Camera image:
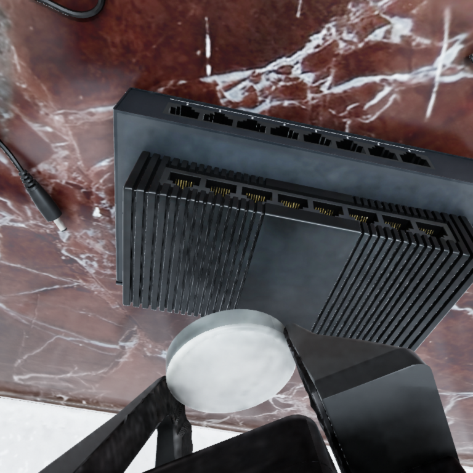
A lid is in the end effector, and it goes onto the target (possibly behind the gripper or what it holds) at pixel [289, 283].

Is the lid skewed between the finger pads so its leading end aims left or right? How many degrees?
left, 0.1°
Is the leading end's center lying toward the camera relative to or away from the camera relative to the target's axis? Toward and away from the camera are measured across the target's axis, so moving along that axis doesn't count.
away
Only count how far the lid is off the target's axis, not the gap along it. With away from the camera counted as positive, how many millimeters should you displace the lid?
-9 mm
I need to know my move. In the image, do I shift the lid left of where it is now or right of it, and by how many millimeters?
Right of it, 23 mm
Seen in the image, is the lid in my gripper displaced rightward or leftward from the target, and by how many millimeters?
Leftward, 23 mm
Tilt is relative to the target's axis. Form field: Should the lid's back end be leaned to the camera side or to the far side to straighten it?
The back end should be leaned 6.8° to the far side.
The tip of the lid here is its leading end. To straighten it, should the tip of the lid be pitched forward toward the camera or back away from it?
The tip should be pitched forward toward the camera.
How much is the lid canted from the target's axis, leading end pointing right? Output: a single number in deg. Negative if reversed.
-14.3
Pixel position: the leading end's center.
[229, 355]
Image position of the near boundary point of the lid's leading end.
[226, 308]
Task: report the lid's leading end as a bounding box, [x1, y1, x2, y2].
[165, 308, 290, 395]
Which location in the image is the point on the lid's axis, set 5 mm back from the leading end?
[231, 366]
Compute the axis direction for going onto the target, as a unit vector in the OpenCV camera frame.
[0.07, -0.64, 0.77]
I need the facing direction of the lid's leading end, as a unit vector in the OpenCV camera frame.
[-0.18, -0.53, 0.83]
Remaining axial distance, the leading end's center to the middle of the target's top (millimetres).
30 mm
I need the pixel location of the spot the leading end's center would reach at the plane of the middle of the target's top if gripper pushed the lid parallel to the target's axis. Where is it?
[235, 296]
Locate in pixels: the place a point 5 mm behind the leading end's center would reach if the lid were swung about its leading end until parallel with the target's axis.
[228, 367]
